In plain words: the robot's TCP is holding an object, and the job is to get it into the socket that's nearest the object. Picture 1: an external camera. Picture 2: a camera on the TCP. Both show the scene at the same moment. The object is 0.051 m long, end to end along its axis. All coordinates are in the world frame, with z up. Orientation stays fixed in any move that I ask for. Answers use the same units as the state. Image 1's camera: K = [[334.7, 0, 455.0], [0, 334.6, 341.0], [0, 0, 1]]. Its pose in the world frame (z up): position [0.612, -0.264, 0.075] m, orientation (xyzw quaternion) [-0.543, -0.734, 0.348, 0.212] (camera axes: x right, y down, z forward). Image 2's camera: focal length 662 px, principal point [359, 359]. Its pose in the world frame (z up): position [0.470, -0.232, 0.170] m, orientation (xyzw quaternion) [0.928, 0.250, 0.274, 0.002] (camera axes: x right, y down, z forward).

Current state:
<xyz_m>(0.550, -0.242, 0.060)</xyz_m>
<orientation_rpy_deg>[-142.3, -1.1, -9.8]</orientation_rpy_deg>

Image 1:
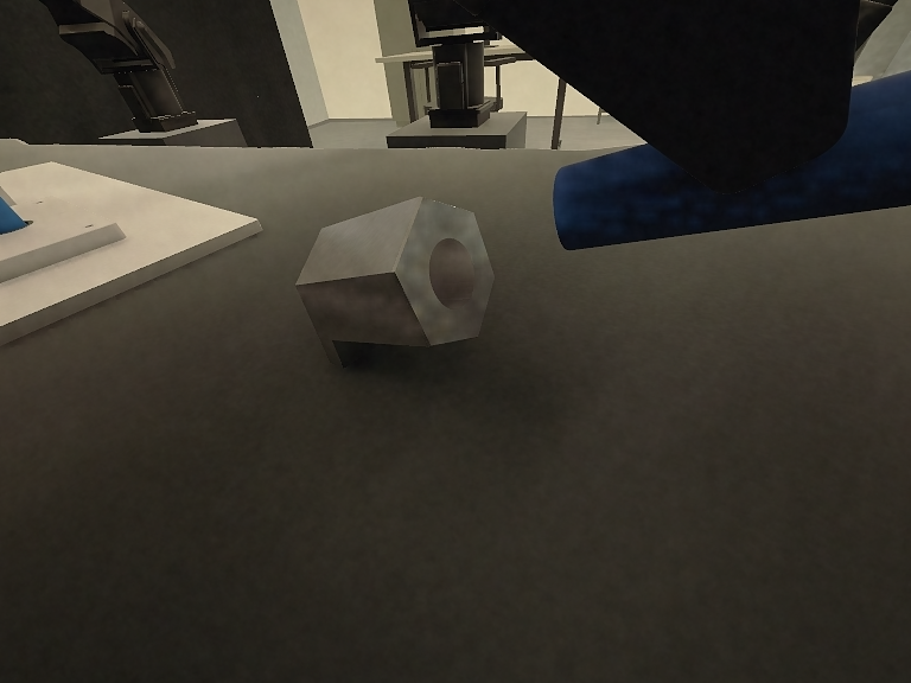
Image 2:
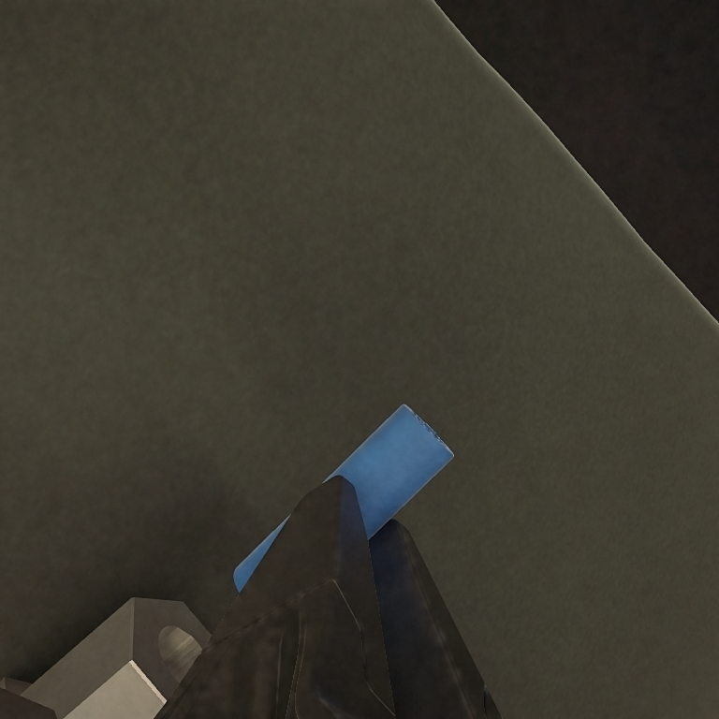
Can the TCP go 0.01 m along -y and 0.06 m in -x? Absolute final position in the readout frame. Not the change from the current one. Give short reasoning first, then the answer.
Now at (0.550, -0.242, 0.060)
Move by (-0.060, -0.010, 0.000)
x: 0.550 - 0.060 = 0.490
y: -0.242 - 0.010 = -0.252
z: 0.060 + 0.000 = 0.060
Answer: (0.490, -0.252, 0.060)
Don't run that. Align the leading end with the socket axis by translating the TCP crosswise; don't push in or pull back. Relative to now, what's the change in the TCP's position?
(0.006, 0.001, -0.007)
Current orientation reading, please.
[-142.3, -1.1, -9.8]
